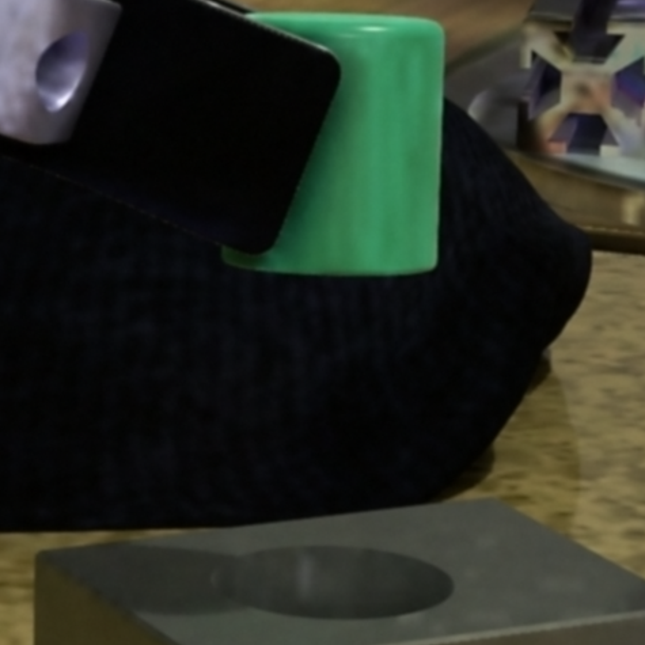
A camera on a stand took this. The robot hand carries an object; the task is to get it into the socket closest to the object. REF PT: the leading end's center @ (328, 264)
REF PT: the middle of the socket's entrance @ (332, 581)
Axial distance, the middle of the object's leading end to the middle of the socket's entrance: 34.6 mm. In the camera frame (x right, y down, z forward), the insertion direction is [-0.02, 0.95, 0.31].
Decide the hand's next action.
Tilt the object's tail end 8° toward the camera, pivoting on its leading end. Shift the object 2 mm right. Then push it straight in.
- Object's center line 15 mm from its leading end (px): (334, 120)
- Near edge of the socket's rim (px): (331, 619)
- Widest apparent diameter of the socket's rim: 244 px
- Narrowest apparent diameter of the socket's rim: 74 px
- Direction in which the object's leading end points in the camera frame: [-0.03, 0.99, 0.17]
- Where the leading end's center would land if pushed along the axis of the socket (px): (317, 581)
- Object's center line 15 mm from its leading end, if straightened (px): (333, 123)
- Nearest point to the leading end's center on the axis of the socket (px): (344, 265)
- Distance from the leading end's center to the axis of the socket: 2 mm
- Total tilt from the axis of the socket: 8°
